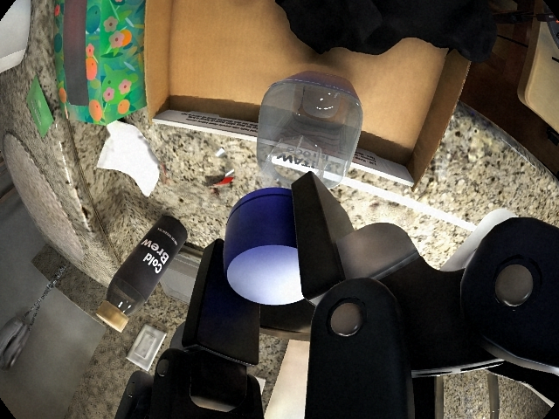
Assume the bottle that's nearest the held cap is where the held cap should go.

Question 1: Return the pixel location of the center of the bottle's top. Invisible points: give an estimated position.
[290, 179]
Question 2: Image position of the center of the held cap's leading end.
[274, 227]
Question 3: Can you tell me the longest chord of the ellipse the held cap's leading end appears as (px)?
94
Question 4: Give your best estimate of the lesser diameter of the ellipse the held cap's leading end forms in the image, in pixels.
75
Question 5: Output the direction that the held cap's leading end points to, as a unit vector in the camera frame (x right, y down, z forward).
[-0.01, -0.57, 0.82]
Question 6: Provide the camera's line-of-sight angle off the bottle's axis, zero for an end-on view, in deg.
32.7
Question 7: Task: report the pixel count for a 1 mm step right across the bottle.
2.5
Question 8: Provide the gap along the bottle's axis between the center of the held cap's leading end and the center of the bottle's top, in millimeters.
25.1
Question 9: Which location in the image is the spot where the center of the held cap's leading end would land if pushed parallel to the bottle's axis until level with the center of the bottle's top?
[289, 187]
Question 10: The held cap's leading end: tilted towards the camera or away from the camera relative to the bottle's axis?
away
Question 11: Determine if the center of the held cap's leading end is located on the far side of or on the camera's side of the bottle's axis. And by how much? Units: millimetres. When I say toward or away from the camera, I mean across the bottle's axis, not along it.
3.6 mm to the far side
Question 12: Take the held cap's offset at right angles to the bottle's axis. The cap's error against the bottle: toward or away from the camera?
Away
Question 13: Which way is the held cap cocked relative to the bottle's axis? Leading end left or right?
left
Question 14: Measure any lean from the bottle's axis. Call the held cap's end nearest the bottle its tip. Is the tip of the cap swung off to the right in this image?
No.
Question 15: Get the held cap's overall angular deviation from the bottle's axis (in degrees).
14.1
